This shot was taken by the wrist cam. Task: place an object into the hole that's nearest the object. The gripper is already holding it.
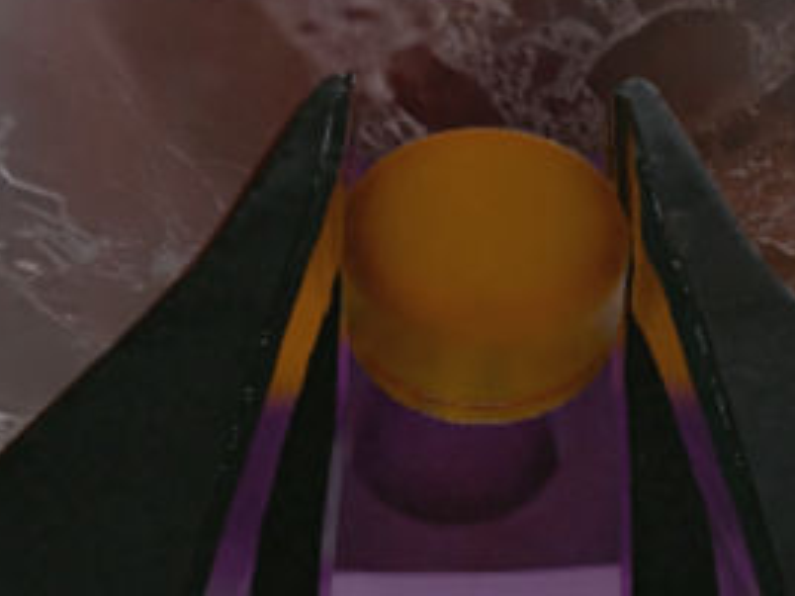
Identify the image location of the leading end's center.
(482, 313)
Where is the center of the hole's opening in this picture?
(454, 431)
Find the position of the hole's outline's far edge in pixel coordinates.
(455, 346)
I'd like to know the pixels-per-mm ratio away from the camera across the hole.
5.6
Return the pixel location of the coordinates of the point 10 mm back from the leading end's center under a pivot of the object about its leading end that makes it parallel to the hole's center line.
(483, 263)
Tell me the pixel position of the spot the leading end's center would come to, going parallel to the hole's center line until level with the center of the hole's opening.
(478, 451)
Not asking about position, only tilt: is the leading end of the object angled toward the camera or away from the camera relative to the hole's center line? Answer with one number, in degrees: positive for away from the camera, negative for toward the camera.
-1
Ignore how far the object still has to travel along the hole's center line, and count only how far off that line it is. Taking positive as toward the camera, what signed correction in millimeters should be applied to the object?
-4 mm
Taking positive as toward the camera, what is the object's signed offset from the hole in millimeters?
+4 mm
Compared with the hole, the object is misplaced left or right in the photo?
Right
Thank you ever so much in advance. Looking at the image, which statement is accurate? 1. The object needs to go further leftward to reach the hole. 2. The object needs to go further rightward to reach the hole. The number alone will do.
1
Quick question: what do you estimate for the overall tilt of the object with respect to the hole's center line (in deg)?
2
